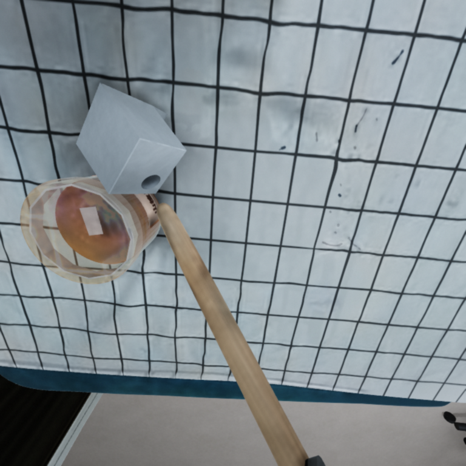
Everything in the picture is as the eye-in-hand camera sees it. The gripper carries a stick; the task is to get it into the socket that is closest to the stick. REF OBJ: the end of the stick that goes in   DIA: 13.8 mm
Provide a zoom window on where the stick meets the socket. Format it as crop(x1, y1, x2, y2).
crop(80, 170, 220, 310)
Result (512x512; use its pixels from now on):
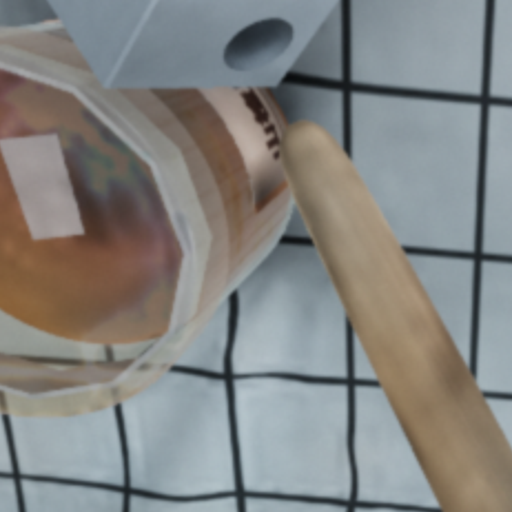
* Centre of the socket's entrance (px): (259, 45)
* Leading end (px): (297, 129)
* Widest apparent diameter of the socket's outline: 76 px
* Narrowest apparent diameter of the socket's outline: 43 px
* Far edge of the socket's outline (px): (270, 62)
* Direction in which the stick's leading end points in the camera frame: [-0.50, -0.83, 0.25]
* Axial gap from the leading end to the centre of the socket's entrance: 0.0187 m
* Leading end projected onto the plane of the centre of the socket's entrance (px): (247, 57)
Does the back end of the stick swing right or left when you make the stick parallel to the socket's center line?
Right
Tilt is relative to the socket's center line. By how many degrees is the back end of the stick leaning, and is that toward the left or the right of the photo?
6°, toward the left.
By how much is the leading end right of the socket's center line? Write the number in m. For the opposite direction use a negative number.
-0.0032
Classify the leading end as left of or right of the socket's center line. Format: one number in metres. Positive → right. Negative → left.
-0.0032
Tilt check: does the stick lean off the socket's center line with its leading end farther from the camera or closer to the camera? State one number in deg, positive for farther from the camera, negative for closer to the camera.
4
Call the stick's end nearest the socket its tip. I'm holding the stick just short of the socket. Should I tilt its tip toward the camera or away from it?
Toward the camera.
